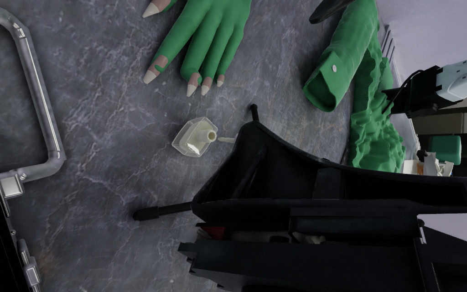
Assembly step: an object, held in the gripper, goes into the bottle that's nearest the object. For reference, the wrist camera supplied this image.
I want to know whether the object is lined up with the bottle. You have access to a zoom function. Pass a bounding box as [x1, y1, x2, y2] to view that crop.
[170, 100, 270, 200]
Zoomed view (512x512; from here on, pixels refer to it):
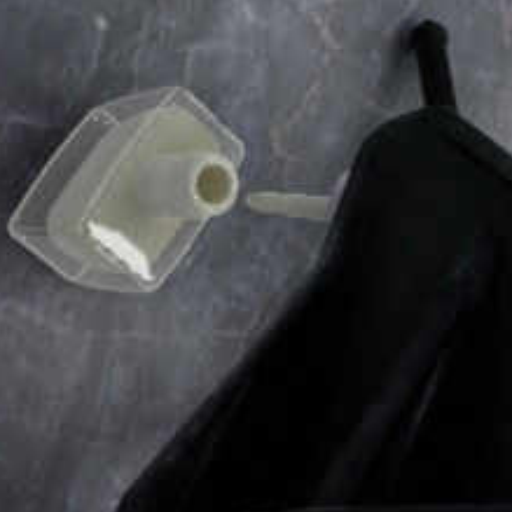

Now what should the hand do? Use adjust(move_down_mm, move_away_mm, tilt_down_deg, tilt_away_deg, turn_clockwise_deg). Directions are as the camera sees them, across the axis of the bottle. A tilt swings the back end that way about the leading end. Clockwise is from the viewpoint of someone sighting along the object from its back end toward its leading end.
adjust(-3.0, -2.1, -6, 0, 0)

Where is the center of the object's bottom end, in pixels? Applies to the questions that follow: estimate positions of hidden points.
(251, 200)

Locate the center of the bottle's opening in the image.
(213, 184)

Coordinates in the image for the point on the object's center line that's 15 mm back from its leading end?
(310, 207)

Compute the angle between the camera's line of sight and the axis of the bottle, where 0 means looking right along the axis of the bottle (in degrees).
37°

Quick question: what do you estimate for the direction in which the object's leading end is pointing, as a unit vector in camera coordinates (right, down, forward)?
[-0.67, -0.10, 0.73]

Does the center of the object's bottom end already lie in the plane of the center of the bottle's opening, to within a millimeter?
no

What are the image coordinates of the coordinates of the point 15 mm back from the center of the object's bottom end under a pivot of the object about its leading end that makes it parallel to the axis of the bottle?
(310, 196)

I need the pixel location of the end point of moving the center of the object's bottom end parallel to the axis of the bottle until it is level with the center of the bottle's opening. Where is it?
(224, 201)
